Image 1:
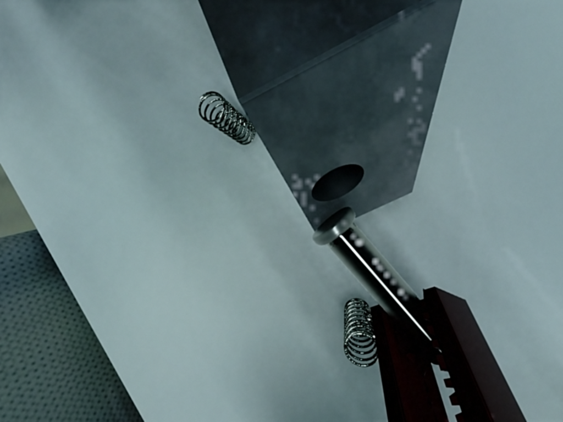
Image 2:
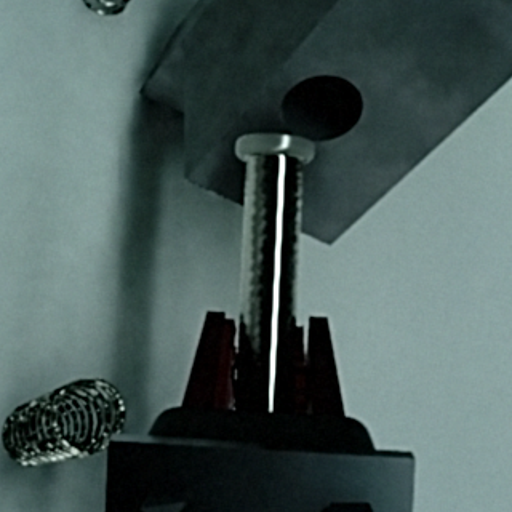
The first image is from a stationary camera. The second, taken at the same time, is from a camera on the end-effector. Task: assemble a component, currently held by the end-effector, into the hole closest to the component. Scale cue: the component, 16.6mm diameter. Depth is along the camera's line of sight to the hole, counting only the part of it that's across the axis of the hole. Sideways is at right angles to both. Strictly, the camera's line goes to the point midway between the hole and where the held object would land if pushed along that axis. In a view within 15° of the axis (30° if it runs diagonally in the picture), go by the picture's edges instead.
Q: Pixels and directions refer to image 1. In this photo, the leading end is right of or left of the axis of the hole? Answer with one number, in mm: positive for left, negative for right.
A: +7.9
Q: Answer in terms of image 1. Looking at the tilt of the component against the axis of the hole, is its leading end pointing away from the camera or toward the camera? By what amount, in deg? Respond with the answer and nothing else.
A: 35° toward
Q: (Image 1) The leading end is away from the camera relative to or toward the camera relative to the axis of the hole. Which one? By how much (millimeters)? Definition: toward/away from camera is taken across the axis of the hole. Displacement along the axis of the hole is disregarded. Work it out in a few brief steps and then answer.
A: Image 1: leading end at (329,222), hole at (337,184)
Image 2: leading end at (275,141), hole at (321,109)
Let g be the gap along the axis, d the offset away from image 1's camera, and s the offset to the right in image 1
s ≈ -7.9 mm
In image 1 it looks 9.8 mm out along the axis: 0.87 g + 0.49 d + 0.03 s = 9.8
In image 2 it looks -10.8 mm across the axis (right is positive): -0.67 d + 0.74 s = -10.8
Solving: g = 7.4 mm, d = 7.4 mm
So: 7.4 mm away
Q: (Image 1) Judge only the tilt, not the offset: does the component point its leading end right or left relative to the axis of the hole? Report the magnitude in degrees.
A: 13° left
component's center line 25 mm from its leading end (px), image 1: (377,276)
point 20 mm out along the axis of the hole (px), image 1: (367,237)
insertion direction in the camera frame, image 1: [-0.32, -0.81, 0.49]
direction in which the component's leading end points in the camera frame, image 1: [-0.66, -0.75, -0.05]
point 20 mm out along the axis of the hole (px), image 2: (333,171)
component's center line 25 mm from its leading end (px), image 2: (270,258)
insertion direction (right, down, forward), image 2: [-0.04, -0.69, 0.72]
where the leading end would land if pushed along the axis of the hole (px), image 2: (272,119)
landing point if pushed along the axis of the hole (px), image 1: (321,204)
